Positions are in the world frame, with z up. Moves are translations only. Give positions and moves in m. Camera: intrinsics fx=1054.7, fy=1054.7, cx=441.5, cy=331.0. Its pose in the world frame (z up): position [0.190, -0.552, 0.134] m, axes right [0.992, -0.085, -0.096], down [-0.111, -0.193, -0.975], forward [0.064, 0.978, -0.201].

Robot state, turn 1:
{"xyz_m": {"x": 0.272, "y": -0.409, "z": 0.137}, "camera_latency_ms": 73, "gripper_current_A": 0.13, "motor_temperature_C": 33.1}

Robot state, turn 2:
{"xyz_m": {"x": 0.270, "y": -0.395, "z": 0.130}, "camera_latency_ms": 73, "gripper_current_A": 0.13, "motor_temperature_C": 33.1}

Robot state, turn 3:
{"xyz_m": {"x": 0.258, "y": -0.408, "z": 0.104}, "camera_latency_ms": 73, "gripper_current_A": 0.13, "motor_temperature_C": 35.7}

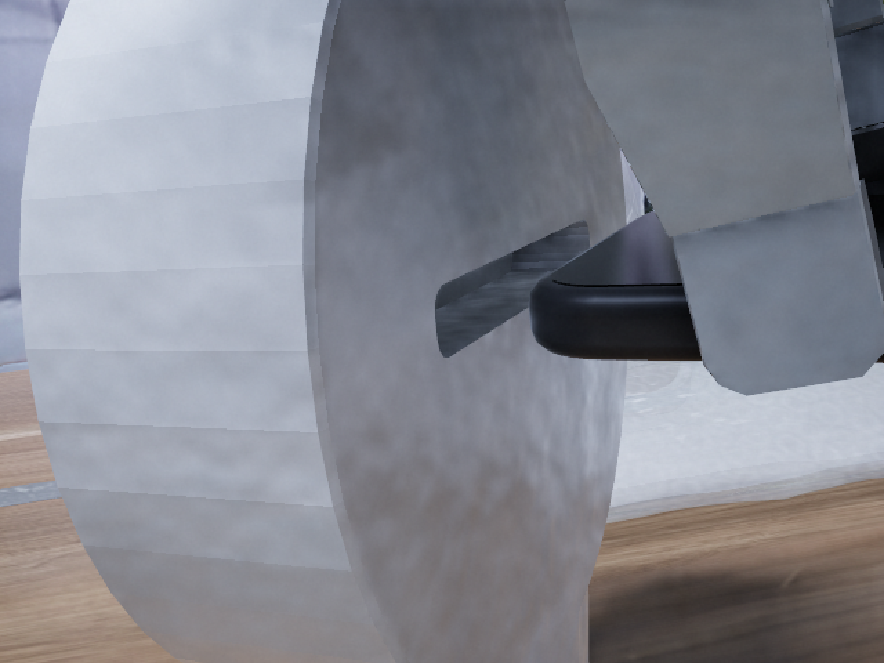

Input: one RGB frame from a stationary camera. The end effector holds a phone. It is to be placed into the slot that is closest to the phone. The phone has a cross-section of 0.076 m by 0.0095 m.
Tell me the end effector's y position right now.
-0.408
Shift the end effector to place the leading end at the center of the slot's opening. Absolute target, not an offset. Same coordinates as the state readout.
{"x": 0.250, "y": -0.397, "z": 0.102}
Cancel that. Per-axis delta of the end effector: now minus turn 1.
{"x": -0.014, "y": 0.001, "z": -0.033}
